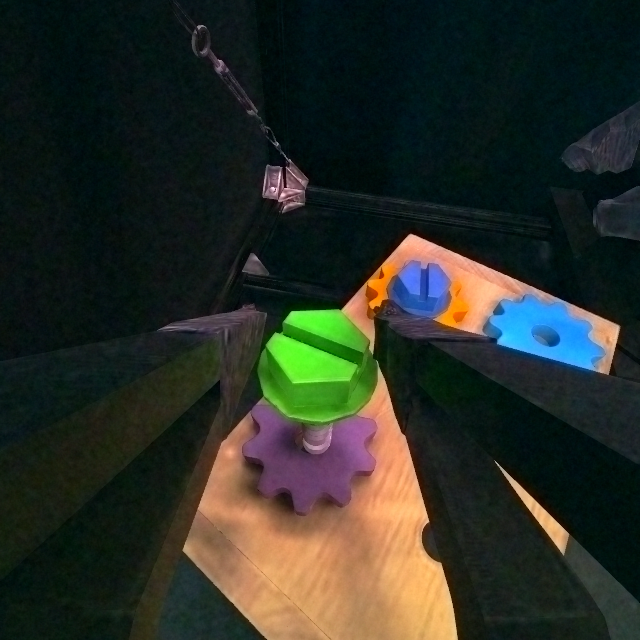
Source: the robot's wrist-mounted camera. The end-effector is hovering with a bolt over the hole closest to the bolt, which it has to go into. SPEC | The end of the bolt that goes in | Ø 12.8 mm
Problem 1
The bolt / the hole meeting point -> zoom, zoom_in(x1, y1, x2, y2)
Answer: zoom_in(250, 370, 380, 500)
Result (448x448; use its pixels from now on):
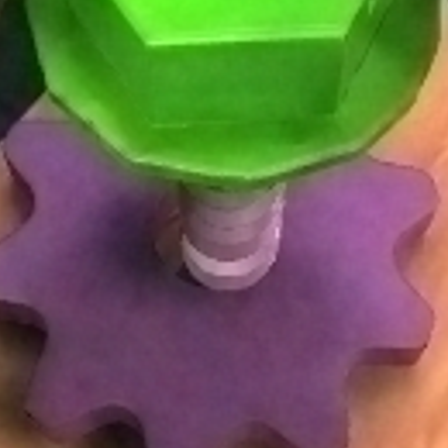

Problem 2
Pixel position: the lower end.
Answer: [229, 244]

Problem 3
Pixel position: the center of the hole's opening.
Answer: [210, 227]

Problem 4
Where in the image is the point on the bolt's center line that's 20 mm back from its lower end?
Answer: [230, 160]

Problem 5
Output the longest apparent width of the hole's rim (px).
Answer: 116

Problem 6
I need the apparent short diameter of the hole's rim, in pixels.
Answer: 113

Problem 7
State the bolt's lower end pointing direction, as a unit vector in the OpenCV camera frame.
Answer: [-0.01, 0.68, 0.74]

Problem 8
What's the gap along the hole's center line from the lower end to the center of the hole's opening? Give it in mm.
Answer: 3 mm

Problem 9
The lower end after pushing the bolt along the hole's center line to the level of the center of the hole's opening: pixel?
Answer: [229, 254]

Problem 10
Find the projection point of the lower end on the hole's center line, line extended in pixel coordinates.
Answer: [210, 216]

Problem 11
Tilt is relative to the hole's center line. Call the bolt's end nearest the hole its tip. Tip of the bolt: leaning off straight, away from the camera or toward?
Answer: Toward

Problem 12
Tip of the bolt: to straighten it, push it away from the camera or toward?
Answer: Away

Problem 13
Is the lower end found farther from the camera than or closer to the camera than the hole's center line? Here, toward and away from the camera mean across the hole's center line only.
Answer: Closer

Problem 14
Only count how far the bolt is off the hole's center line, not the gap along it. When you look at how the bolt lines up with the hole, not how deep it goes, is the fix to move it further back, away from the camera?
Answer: Yes
